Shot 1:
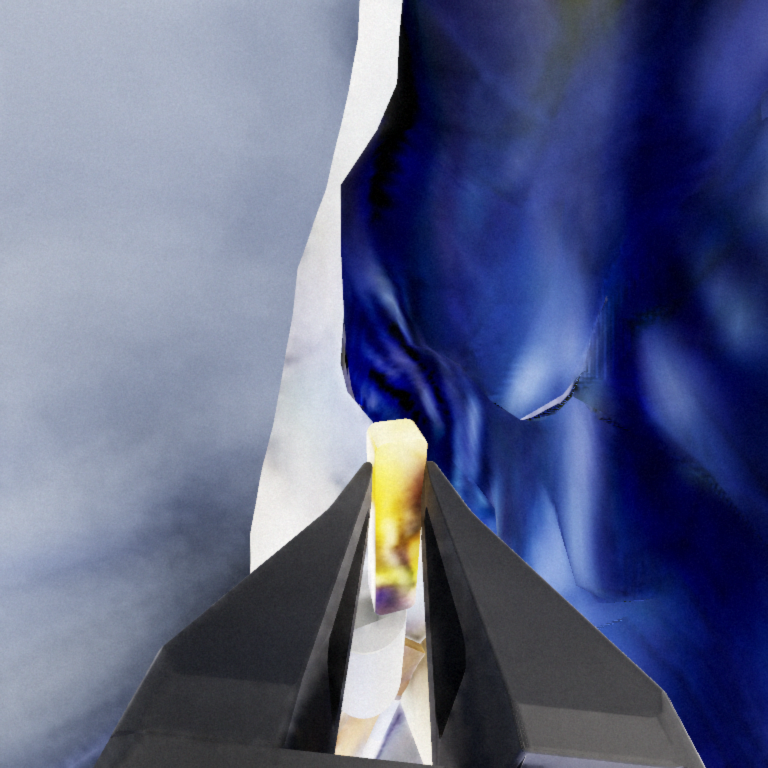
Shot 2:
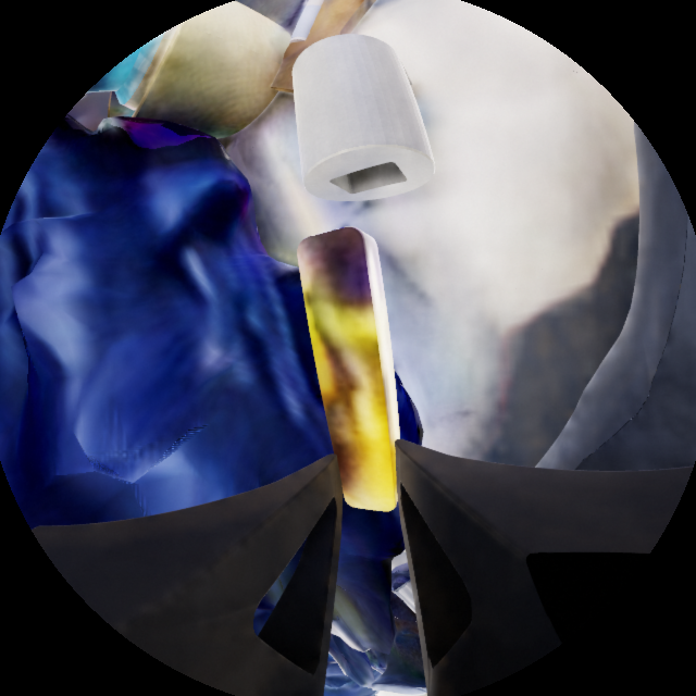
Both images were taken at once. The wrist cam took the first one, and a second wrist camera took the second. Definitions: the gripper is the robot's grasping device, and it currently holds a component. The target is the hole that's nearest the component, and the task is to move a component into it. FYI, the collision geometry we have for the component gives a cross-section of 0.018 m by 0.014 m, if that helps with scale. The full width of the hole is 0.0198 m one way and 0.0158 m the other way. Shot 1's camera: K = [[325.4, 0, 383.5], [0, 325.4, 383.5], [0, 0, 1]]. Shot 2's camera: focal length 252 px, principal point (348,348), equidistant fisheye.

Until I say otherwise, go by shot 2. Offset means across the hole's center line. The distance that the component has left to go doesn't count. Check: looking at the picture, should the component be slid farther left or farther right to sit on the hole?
Farther right
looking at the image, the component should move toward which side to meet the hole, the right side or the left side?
the right side
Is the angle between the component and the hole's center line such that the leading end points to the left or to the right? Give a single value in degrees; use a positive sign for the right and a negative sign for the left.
-1.2
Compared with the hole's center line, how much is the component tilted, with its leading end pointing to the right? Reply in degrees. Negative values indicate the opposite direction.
-1.2
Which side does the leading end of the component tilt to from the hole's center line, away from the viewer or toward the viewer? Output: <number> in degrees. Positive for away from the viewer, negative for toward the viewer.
1.2
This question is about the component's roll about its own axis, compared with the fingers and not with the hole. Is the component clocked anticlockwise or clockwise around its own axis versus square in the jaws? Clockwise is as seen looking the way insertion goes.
anticlockwise
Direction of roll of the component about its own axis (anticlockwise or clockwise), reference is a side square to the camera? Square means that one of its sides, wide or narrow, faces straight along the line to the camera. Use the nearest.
anticlockwise
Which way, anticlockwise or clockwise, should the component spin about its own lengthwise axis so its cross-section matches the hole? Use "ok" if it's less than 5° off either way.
anticlockwise
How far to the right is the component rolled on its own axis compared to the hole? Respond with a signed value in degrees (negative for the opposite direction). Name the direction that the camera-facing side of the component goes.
6.9
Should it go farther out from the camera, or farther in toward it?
Farther out from the camera, 7.1 mm.
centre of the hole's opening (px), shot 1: (366,606)
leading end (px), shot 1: (391,597)
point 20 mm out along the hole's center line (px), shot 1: (366,577)
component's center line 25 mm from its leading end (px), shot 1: (392,557)
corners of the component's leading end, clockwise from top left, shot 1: (369,586), (404,578), (414,608), (376,618)
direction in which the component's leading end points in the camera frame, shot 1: [-0.01, 0.92, 0.40]
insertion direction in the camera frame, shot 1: [-0.03, 0.92, 0.38]
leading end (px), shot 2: (336,235)
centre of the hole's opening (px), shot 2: (369,179)
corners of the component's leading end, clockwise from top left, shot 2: (296,238), (357,222), (372,233), (320,245)
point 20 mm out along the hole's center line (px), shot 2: (379,241)
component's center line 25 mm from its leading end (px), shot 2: (350,328)
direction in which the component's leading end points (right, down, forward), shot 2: [-0.15, -0.97, -0.21]
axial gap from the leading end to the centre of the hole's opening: 18.0 mm
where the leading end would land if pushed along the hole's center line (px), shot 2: (328,175)
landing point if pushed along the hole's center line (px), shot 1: (389,623)
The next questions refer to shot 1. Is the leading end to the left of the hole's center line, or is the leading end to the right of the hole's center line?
right
